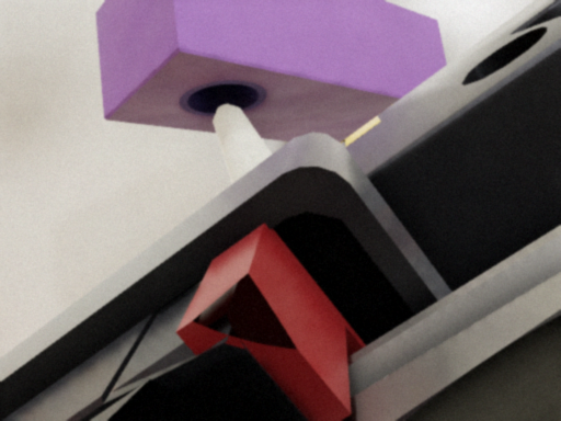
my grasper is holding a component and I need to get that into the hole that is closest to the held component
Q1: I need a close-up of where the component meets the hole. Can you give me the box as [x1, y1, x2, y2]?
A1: [140, 70, 270, 200]
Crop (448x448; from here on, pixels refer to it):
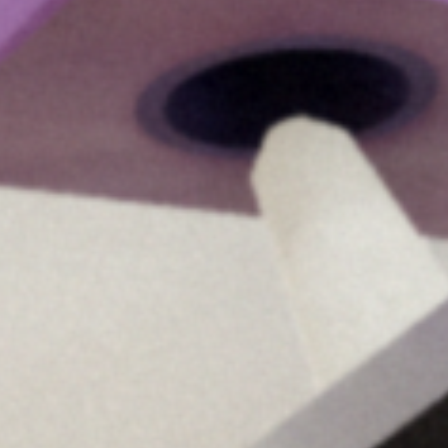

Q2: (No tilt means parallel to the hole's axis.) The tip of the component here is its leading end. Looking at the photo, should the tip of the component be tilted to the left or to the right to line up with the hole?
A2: To the right.

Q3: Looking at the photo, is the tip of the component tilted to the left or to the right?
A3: To the left.

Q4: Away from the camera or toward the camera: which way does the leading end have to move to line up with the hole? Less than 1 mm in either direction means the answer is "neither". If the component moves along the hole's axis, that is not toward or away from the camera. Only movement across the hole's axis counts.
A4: neither

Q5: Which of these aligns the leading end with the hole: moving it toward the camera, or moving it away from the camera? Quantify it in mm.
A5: away, 0.3 mm

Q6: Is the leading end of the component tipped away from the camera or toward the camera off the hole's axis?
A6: away

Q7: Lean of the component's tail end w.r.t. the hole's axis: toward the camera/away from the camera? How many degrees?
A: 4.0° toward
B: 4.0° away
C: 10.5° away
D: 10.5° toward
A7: A
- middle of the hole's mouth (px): (288, 101)
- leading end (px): (287, 130)
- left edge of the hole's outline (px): (163, 115)
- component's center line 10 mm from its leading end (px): (355, 270)
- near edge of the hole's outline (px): (281, 49)
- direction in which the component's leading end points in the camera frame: [-0.43, -0.87, 0.23]
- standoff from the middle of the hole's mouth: 2.0 mm
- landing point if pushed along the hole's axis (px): (283, 99)
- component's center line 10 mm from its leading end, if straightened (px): (306, 287)
